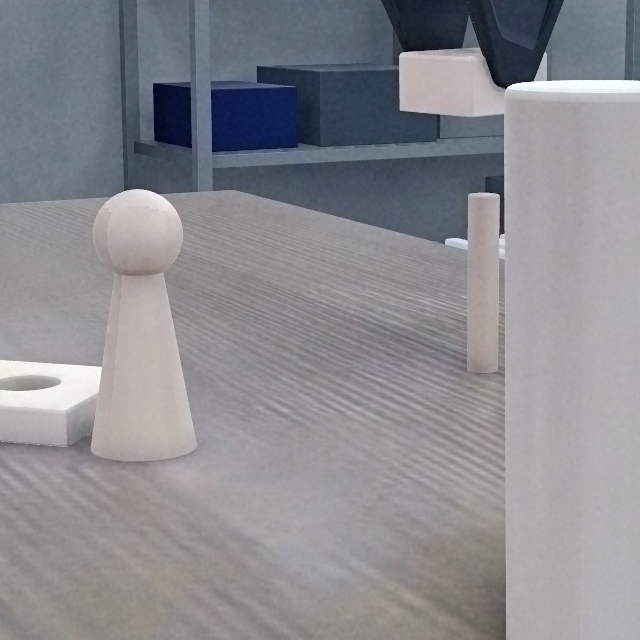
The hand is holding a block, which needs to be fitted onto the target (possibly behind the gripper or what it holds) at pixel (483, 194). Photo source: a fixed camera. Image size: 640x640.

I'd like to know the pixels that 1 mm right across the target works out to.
3.7

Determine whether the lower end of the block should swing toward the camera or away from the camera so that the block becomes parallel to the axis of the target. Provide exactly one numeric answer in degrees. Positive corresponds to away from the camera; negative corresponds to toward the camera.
-1

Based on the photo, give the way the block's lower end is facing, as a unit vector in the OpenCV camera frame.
[0.02, 0.98, 0.22]

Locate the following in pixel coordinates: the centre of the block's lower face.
(473, 110)

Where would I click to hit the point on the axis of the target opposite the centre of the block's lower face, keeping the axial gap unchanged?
(484, 109)

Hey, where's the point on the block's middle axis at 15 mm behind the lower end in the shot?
(473, 54)

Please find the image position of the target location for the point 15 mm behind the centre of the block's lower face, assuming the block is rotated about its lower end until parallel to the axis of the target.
(473, 54)

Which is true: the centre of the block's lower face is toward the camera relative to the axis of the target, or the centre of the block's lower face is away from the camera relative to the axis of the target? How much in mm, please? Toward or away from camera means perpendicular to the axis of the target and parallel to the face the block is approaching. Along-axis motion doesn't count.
Unclear from this view: probably between 6.0 mm toward and 4.0 mm away. A closer look or another angle would help.

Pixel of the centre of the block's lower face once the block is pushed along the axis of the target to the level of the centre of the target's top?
(472, 194)

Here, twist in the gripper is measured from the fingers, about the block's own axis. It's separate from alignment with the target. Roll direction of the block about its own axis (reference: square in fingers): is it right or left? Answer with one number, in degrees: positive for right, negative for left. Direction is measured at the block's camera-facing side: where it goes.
1

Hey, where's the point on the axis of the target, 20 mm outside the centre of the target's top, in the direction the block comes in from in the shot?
(484, 121)
